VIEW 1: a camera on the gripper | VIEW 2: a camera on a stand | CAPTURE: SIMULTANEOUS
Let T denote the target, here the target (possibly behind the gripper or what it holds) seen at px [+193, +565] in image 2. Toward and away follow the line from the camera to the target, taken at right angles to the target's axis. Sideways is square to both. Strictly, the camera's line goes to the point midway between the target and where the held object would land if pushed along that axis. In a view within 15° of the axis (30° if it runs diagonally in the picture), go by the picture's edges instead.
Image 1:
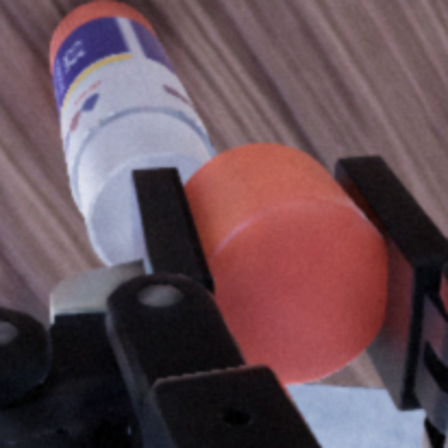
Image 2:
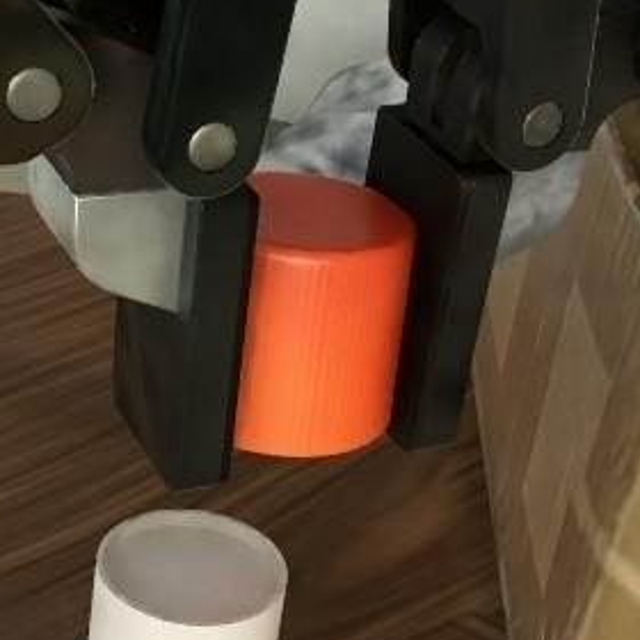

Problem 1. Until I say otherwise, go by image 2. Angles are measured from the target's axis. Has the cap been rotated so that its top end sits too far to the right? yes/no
no
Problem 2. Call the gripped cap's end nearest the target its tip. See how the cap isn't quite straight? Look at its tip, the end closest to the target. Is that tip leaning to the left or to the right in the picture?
Right
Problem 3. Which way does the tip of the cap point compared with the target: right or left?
Right
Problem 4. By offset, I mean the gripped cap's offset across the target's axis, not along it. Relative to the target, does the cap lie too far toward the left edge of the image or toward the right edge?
It lies too far toward the right edge.
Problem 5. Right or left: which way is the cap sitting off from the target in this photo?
right
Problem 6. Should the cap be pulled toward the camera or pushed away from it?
pulled
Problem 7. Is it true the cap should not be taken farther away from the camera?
Yes
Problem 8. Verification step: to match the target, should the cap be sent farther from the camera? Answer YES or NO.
NO
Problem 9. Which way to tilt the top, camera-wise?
Toward the camera.
